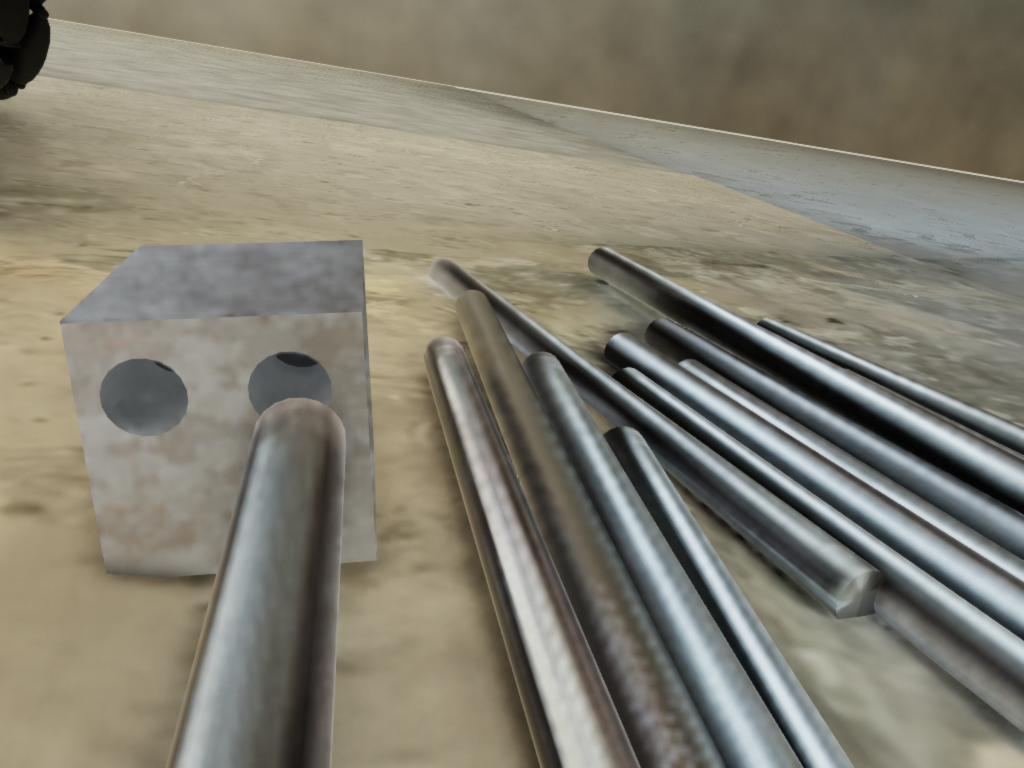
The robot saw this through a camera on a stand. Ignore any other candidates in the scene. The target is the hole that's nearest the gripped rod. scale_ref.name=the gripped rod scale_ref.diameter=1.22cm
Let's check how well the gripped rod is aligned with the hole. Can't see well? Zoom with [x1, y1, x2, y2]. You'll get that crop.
[180, 180, 560, 560]
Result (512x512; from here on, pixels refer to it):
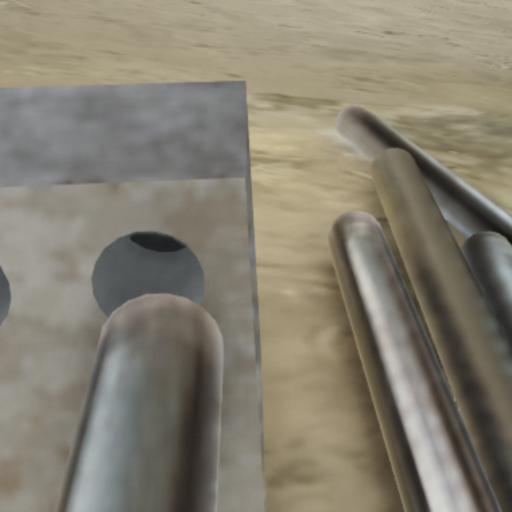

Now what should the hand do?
Tilt the gripped rod's rear end 2° to the near side, pivoting on its leading end. Shift the gripped rod 0.26 cm left and 0.27 cm to the far side. Then push it straight in.
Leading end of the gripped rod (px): [162, 344]
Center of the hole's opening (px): [148, 283]
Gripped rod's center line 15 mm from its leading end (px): [151, 417]
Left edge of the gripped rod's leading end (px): [99, 335]
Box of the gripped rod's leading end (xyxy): [99, 289, 224, 398]
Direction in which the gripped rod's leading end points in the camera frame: [-0.15, -0.39, 0.91]
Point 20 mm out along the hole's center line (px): [135, 352]
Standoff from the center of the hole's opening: 2.31 cm
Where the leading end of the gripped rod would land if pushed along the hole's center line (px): [174, 265]
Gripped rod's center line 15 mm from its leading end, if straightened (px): [152, 412]
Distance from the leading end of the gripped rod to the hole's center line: 0.38 cm
